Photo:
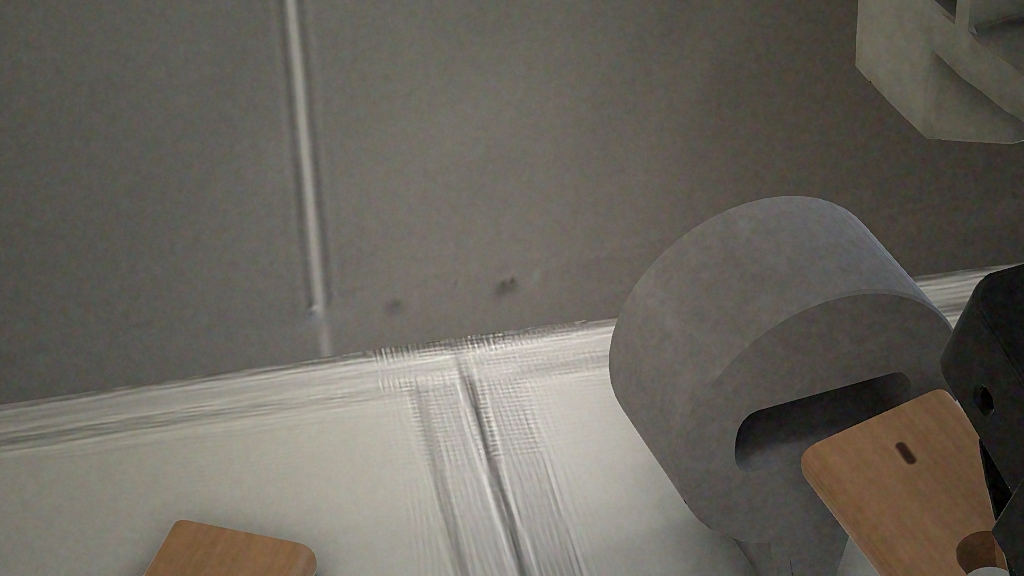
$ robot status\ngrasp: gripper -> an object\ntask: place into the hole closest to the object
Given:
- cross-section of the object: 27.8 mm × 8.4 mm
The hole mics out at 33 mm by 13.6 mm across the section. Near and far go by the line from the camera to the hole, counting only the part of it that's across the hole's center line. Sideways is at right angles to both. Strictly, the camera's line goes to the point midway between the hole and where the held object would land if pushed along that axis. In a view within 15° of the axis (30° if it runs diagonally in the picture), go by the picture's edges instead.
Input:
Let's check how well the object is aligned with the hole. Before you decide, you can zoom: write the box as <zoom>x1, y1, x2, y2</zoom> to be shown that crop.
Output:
<zoom>550, 126, 1000, 576</zoom>
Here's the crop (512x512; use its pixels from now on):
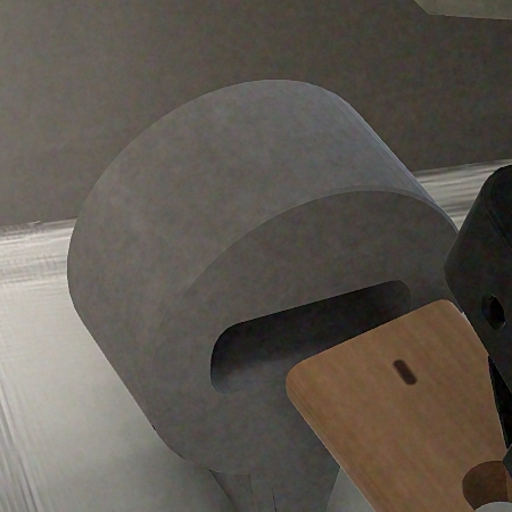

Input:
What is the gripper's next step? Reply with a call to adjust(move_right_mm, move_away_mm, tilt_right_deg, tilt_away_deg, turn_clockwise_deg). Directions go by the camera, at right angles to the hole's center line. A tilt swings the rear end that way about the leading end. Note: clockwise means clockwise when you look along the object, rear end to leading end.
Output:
adjust(-5.6, -0.5, -1, 1, 11)

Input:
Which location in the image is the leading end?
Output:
(371, 351)

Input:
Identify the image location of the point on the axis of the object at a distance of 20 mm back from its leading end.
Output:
(441, 437)

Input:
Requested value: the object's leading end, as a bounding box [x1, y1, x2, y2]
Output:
[286, 300, 455, 401]

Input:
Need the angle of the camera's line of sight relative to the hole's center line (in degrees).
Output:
50

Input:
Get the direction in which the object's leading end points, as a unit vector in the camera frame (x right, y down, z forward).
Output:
[-0.37, -0.55, 0.75]

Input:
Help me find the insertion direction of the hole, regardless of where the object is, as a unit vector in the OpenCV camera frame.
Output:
[-0.37, -0.57, 0.74]

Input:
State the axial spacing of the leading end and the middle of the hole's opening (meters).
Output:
0.0087

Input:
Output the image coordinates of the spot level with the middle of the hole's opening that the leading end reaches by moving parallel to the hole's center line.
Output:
(342, 315)

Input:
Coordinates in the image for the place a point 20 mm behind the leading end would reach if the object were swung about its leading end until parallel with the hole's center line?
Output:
(440, 439)

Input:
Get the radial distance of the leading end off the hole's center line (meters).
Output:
0.0056
